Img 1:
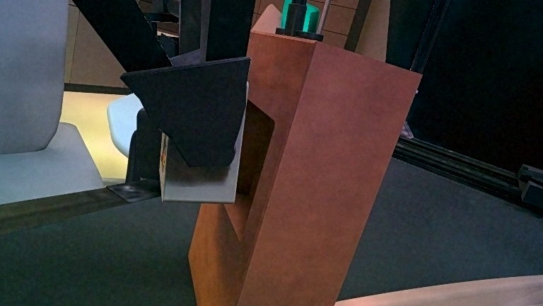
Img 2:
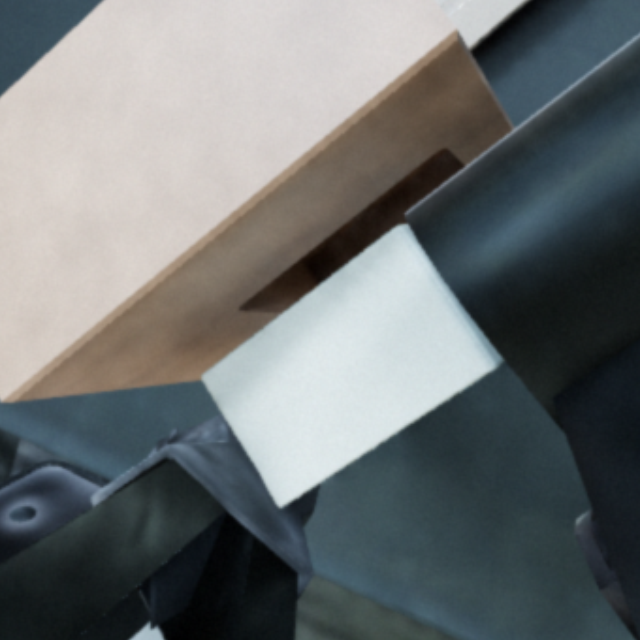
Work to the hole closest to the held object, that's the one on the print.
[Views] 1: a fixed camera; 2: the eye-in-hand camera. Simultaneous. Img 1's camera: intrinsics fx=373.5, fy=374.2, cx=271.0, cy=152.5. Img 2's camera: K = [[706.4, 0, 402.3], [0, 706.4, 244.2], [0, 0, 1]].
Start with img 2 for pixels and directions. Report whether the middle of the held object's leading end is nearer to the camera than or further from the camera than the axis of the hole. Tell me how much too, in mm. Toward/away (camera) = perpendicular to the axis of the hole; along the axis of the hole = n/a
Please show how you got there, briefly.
Img 2: leading end at (347, 289), hole at (382, 246)
Img 1: leading end at (230, 134), hole at (241, 161)
Let g be the gap along the axis, d the offset away from img 2's camera, and s the offset to the right in img 2
s ≈ -8.4 mm
In img 2 it looks 2.5 mm out along the axis: 0.96 g + 0.29 d + 0.01 s = 2.5
In img 1 it looks -8.5 mm across the axis (down is positive): 0.84 d + 0.54 s = -8.5
Solving: g = 4.1 mm, d = -4.7 mm
So: 4.7 mm nearer

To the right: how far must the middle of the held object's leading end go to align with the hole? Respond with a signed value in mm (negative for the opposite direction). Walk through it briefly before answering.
Leading end at (347, 289), hole at (382, 246)
Gap along the axis ≈ 4.1 mm
Pushed straight in, it lands at (334, 268)
Its miss has a component of 51.8 px to the left
Scale that way ≈ 6.19 px/mm
Offset = 51.8 / 6.19 = 8.4 mm
So: 8.4

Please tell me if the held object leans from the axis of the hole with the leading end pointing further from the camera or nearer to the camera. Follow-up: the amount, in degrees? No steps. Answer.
7° nearer

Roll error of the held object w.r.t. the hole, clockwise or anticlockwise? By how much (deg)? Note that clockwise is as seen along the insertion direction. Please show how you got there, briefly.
Across its leading end, its midline runs from (264, 351) to (439, 219)
Matched to the hole, that would run from (257, 353) to (443, 220)
So it's rolled about 7° anticlockwise
So: 7° anticlockwise

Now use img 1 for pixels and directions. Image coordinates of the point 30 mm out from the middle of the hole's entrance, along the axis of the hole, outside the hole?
(148, 146)

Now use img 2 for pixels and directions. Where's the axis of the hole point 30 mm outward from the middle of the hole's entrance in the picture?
(486, 401)

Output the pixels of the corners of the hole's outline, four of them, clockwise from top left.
(234, 310), (444, 145), (496, 196), (339, 315)

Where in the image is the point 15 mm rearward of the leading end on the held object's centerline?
(400, 370)

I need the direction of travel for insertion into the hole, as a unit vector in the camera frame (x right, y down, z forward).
[-0.54, -0.79, 0.27]

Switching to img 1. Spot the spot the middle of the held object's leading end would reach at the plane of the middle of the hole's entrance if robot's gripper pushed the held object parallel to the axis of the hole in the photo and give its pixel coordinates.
(241, 137)
